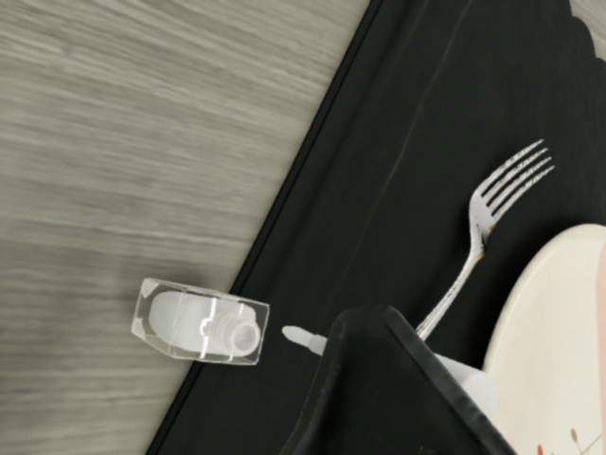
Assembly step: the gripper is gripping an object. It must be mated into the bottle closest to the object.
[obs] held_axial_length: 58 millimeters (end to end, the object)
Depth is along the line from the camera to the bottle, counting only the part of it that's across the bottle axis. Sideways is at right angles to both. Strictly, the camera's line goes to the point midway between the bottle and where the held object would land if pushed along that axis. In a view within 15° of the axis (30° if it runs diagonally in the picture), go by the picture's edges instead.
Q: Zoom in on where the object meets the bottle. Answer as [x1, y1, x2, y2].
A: [210, 250, 340, 380]
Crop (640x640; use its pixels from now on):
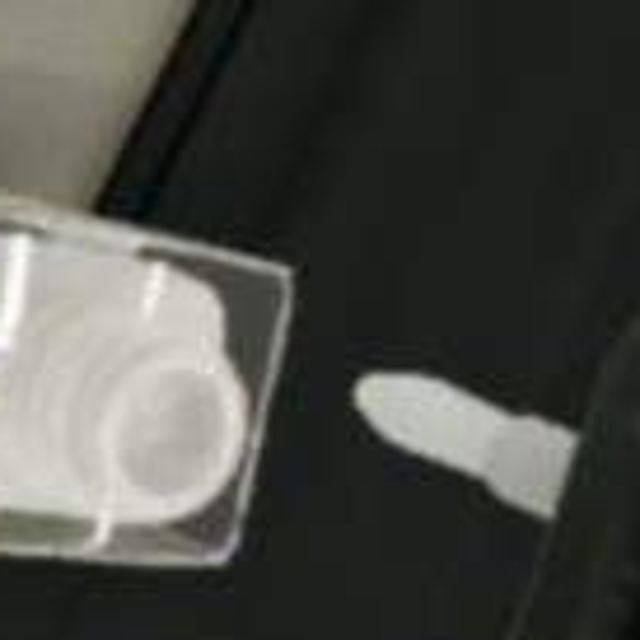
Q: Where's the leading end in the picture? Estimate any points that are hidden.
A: (373, 392)
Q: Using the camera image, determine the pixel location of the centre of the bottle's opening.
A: (174, 433)
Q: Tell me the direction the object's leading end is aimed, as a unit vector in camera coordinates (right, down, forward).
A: [-0.62, -0.13, 0.77]
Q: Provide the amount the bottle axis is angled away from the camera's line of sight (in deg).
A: 34.5°
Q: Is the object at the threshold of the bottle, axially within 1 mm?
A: no
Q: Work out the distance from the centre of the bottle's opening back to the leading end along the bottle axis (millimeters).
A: 15.8 mm
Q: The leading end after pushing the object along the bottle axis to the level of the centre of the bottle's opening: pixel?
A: (213, 338)
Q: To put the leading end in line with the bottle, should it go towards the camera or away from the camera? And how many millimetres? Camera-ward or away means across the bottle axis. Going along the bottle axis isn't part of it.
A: towards, 0.2 mm
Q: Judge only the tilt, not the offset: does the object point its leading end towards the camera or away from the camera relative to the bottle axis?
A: towards
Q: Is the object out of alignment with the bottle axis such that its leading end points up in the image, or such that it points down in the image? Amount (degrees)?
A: up, 3.4°
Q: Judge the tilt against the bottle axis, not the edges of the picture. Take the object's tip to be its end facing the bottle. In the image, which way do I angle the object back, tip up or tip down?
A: Tip down
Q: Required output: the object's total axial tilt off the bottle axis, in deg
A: 4.6°
